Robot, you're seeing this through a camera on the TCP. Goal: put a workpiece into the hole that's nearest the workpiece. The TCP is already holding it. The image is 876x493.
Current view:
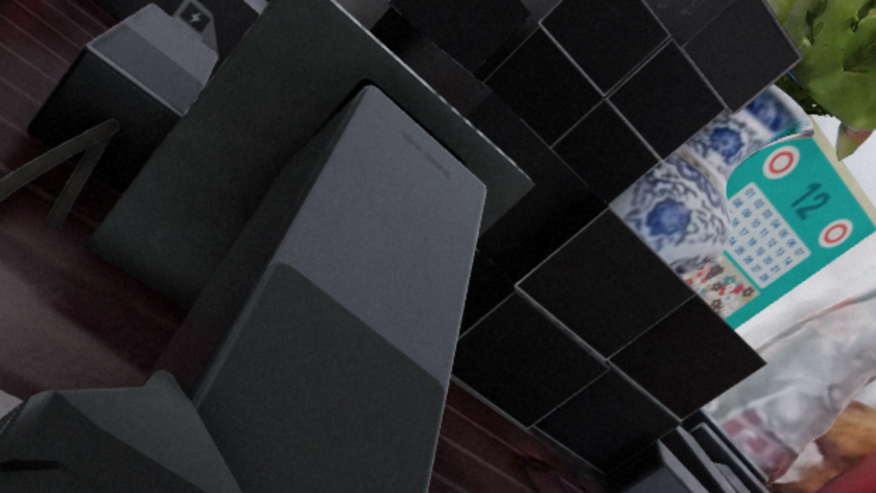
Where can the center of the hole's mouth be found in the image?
(371, 173)
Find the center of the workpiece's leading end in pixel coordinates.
(382, 173)
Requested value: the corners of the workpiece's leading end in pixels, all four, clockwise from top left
(287, 162), (372, 79), (489, 185), (389, 247)
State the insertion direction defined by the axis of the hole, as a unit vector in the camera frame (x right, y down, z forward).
[-0.04, -0.42, 0.90]
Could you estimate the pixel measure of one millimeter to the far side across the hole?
2.5
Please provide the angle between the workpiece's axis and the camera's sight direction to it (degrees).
40.9°
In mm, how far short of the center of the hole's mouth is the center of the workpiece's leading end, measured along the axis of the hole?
14.8 mm
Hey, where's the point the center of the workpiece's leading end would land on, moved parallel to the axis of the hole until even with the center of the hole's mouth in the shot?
(376, 157)
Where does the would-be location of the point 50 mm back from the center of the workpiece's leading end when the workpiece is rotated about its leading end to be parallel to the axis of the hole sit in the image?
(409, 250)
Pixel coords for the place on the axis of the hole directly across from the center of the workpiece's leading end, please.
(376, 190)
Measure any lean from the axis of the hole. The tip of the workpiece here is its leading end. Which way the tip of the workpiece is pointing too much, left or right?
It points too much to the right.
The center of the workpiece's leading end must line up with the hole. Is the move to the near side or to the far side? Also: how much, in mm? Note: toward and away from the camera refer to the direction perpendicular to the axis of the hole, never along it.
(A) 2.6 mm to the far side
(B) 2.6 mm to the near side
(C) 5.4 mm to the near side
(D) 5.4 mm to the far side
D
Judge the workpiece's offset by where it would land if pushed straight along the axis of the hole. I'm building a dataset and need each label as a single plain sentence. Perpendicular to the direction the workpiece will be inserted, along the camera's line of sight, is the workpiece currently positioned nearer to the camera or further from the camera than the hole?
It is positioned nearer to the camera.
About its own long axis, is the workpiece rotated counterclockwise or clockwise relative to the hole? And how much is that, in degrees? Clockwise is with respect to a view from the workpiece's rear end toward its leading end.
Counterclockwise, 1.1°
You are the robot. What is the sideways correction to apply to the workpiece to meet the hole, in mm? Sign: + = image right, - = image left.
-3.5 mm
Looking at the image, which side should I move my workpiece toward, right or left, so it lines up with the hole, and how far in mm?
Left, 3.5 mm
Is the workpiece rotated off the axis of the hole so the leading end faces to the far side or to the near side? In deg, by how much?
Near side, 8.5°
